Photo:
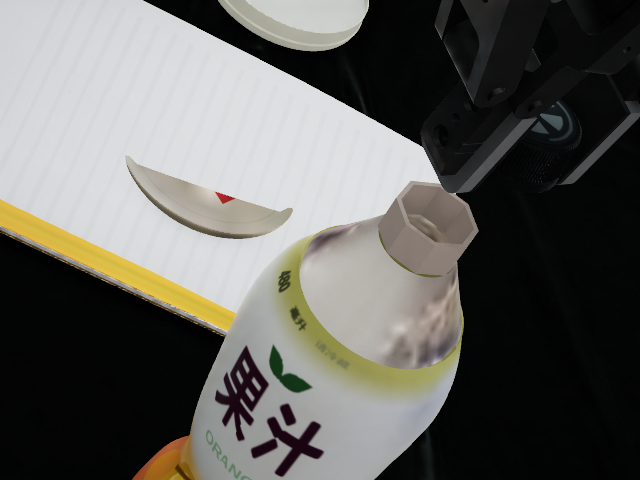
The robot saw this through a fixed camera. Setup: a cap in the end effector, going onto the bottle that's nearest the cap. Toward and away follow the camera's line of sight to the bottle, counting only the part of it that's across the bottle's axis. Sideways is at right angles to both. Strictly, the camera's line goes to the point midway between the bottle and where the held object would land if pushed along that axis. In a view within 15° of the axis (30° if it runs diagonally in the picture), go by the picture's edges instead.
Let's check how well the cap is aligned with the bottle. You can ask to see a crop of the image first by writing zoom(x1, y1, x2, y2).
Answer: zoom(300, 30, 580, 310)
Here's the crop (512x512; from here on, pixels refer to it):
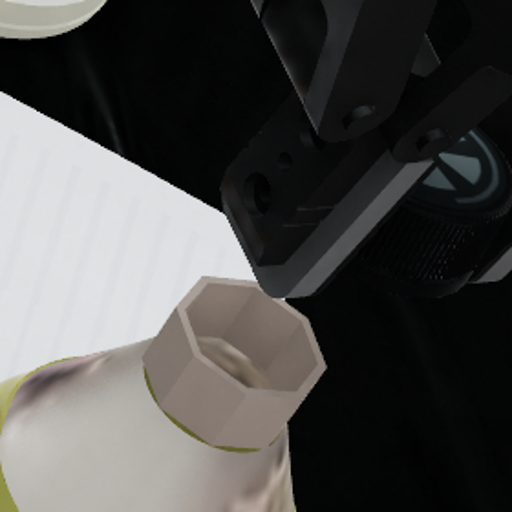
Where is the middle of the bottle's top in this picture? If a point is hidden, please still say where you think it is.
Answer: (252, 336)
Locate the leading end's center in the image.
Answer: (376, 227)
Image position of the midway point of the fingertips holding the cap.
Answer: (376, 216)
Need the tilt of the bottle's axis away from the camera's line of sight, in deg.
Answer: 51
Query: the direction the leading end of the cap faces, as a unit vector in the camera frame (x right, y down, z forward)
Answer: [-0.37, 0.71, 0.60]
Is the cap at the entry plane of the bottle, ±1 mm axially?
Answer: No
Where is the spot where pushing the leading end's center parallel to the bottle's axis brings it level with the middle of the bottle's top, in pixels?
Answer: (298, 339)
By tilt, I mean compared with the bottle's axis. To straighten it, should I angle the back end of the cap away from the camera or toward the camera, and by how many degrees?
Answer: Toward the camera, 4 degrees
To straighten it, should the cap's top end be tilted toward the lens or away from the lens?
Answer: Toward the lens, 4 degrees.
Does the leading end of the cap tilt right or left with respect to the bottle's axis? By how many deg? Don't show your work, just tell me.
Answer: 4° right
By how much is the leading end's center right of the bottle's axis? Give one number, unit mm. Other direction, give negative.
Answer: +6.1
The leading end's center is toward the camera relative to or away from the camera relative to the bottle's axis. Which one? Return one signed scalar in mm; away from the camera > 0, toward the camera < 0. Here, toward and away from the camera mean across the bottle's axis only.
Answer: +6.0
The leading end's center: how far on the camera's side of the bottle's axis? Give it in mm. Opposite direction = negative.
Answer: -6.0
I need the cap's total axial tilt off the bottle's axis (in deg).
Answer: 6
